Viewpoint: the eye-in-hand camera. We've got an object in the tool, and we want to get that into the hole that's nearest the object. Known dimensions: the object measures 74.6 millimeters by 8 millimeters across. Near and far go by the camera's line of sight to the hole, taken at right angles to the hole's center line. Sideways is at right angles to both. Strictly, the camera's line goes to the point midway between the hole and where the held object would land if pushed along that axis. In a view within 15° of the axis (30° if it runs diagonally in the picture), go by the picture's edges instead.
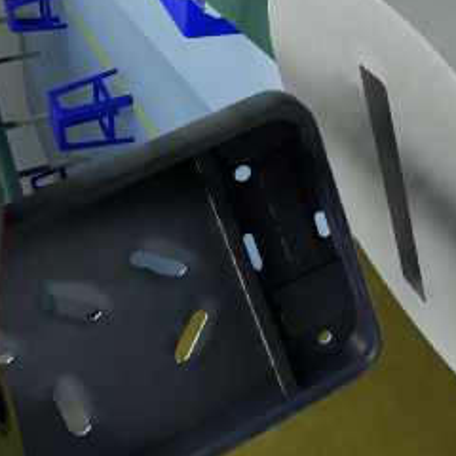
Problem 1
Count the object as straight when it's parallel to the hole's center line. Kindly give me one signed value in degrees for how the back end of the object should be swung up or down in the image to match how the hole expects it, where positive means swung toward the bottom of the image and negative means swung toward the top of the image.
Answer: +4°
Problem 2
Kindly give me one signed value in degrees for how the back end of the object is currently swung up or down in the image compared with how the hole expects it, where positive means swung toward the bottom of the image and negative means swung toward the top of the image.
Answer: -4°
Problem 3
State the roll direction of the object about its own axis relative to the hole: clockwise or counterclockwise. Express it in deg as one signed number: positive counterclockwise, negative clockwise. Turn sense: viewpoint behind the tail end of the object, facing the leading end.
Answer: 15
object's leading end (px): (345, 224)
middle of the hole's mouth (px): (395, 196)
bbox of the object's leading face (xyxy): [297, 91, 389, 347]
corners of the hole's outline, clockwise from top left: (358, 62), (385, 85), (426, 305), (403, 277)
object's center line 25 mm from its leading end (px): (246, 274)
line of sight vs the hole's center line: 73 degrees
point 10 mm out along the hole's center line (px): (360, 217)
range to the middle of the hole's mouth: 16.3 cm
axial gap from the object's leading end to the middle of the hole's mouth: 14.4 mm
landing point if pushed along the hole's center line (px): (396, 193)
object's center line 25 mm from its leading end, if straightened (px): (250, 281)
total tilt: 4 degrees
